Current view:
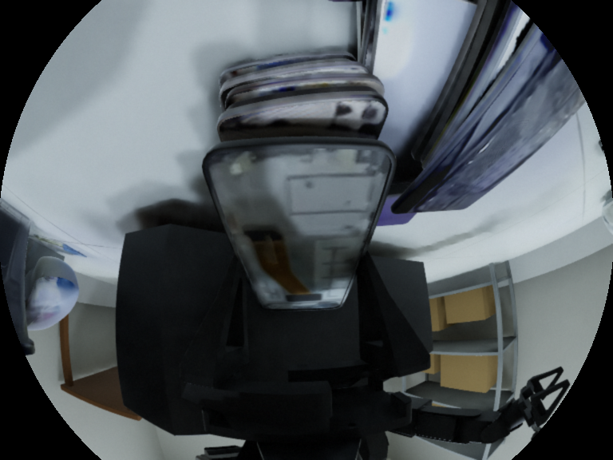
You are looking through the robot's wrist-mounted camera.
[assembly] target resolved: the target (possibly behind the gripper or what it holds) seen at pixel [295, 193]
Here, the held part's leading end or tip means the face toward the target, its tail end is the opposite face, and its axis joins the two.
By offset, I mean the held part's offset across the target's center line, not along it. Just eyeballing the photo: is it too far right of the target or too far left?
It's too far right.
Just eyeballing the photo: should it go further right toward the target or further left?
It should go further left.
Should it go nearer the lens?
Yes
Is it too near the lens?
No
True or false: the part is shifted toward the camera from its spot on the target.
False
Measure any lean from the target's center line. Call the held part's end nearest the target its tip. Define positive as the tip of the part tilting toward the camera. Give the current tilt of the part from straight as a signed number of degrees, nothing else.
-19
